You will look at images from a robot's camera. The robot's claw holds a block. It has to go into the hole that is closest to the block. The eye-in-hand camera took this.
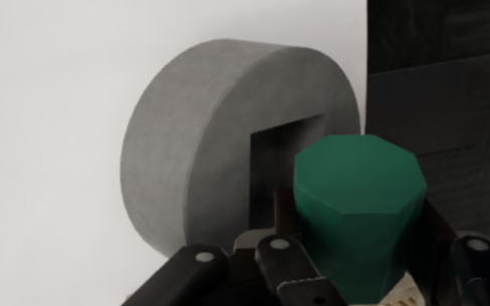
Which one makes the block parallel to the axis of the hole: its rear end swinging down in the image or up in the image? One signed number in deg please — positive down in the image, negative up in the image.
-9
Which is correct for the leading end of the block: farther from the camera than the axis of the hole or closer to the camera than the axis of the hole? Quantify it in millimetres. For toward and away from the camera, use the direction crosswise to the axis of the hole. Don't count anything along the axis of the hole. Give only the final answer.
0.2 mm closer
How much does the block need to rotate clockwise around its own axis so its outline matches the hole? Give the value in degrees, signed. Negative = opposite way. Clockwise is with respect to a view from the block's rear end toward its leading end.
13
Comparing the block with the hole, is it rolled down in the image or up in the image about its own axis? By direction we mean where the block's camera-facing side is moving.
Down
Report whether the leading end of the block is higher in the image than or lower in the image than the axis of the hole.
Lower
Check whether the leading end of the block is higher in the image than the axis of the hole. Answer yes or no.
No
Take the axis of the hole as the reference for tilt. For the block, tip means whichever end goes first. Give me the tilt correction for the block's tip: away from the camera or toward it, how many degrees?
Away from the camera, 7°
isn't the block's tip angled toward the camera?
yes
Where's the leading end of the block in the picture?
(307, 191)
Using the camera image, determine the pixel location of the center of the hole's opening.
(288, 177)
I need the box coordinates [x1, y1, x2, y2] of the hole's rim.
[248, 112, 325, 248]
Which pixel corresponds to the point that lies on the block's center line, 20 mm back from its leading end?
(354, 220)
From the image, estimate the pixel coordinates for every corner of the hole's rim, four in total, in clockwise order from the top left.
(249, 132), (325, 112), (319, 213), (248, 248)
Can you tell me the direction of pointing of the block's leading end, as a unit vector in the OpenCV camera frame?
[-0.69, -0.40, 0.60]
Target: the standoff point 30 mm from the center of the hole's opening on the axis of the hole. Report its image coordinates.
(359, 203)
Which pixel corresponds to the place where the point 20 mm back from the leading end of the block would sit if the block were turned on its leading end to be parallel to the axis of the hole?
(356, 209)
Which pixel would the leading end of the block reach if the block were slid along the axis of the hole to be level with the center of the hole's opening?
(286, 183)
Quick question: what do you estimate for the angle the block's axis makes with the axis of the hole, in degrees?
11
